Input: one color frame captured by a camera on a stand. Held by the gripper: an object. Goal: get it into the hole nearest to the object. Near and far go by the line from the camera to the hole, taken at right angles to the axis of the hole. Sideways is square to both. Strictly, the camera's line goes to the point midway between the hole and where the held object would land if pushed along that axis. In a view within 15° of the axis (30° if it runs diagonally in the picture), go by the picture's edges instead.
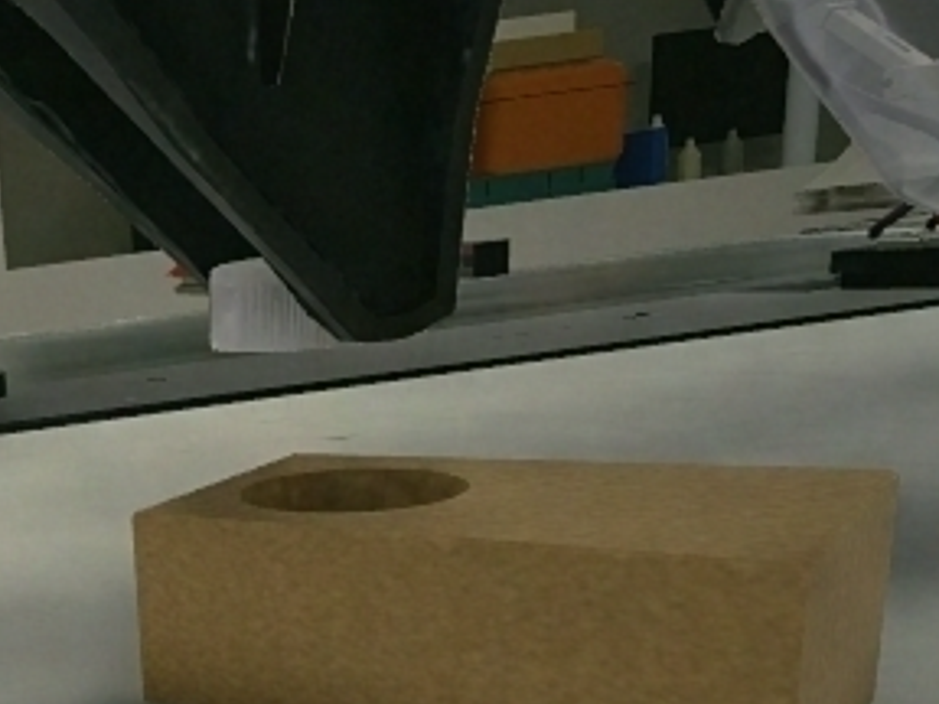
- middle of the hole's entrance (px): [349, 488]
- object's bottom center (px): [315, 337]
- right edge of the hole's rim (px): [469, 483]
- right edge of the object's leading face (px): [428, 327]
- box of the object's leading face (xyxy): [211, 323, 428, 352]
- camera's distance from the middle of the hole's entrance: 16.8 cm
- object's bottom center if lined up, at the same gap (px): [347, 340]
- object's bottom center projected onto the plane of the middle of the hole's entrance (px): [318, 477]
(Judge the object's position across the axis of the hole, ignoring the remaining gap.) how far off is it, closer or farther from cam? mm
farther, 9.3 mm
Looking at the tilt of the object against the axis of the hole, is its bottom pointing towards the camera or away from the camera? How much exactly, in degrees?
away, 1°
